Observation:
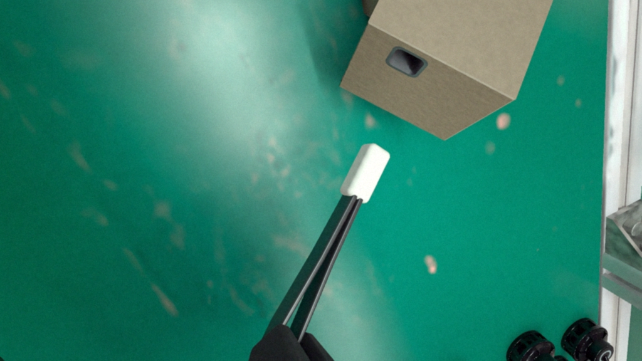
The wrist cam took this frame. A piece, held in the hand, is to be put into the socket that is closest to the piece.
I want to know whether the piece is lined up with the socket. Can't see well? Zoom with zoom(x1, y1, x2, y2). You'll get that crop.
zoom(270, 0, 520, 250)
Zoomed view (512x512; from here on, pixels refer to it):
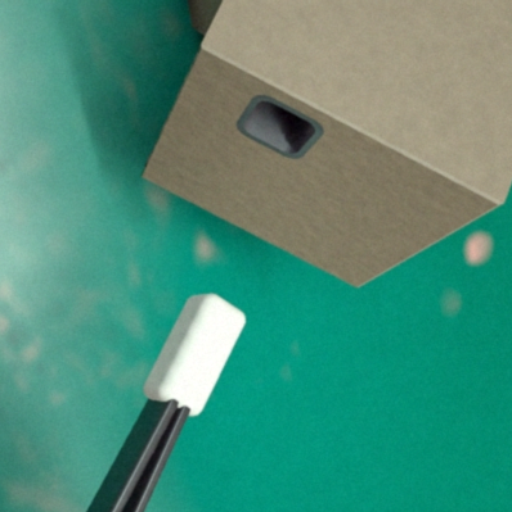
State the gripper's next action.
Swing the piece's rear end 2° to the right and 4° toward the viewer, pivoting on its leading end. Turn it 17° anticlockwise, as seen from its rear end. Shift the piece 3.2 mm to the left and 4.2 mm toward the viewer. Then slide it straight in.
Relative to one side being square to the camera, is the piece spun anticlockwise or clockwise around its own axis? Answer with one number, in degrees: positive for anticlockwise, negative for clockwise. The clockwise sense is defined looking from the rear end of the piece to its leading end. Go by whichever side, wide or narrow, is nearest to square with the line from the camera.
-25
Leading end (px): (219, 303)
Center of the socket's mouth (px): (278, 128)
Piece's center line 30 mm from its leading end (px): (136, 468)
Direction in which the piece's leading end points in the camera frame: [0.46, -0.88, 0.15]
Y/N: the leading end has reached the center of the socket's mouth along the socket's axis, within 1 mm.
No
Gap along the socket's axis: 30.7 mm
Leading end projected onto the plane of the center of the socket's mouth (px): (290, 148)
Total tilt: 4°
